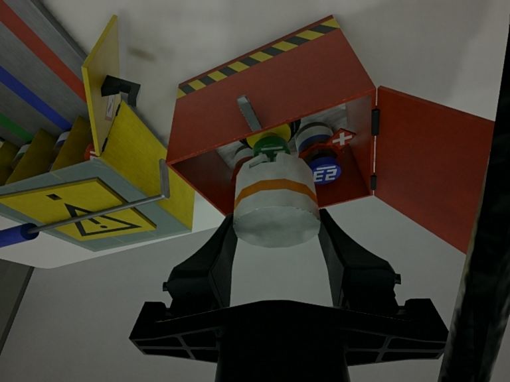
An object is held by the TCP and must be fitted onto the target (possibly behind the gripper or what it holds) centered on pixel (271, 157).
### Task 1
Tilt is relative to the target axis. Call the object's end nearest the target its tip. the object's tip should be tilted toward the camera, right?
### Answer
yes
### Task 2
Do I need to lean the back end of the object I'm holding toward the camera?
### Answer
No.
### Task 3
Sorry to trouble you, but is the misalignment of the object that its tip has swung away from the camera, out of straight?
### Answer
Yes
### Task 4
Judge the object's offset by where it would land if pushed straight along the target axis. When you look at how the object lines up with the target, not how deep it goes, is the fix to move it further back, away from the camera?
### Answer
No
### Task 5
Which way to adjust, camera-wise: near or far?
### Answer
Near.
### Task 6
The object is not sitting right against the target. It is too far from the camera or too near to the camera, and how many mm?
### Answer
Too far from the camera, by 5.0 mm.
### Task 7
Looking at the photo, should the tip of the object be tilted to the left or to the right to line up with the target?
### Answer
To the left.
